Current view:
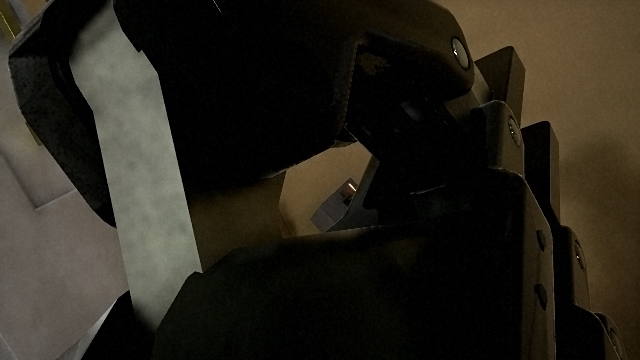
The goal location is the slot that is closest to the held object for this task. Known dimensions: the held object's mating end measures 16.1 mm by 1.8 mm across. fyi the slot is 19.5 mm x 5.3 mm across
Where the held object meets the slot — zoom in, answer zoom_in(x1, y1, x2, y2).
zoom_in(300, 150, 400, 250)
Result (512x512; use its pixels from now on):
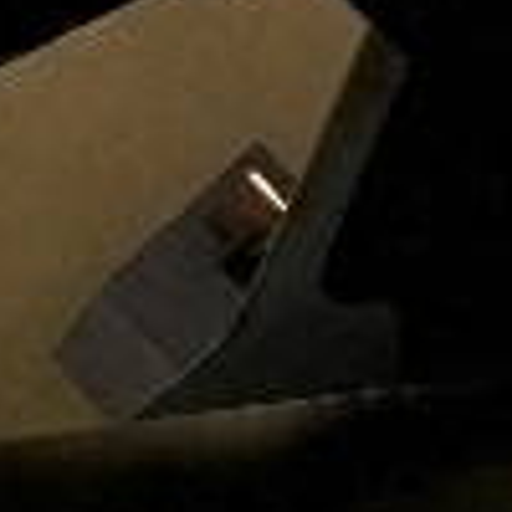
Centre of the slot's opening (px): (295, 309)
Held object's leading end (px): (253, 271)
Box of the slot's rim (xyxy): [217, 235, 371, 384]
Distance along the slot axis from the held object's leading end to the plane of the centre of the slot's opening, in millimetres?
Can't tell exactly from nearly end-on: about 0 to 26 mm. A look from the side would help.
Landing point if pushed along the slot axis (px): (250, 274)
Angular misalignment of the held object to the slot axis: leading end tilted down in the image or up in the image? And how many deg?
Unclear from this view: somewhere between 14° up and 19° down. A closer look or another angle would help.
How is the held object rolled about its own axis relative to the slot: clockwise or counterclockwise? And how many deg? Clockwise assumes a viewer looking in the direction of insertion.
Counterclockwise, 1°
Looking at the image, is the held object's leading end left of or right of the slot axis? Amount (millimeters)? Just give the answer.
Left, 4.7 mm
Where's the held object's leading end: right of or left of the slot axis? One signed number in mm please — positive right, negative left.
-4.7
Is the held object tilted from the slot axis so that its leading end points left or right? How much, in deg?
Can't tell exactly from this view: probably between 22° left and 12° right. A closer look or another angle would help.
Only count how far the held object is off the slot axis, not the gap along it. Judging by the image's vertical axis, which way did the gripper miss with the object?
Up
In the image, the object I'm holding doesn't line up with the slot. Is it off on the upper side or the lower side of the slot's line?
upper
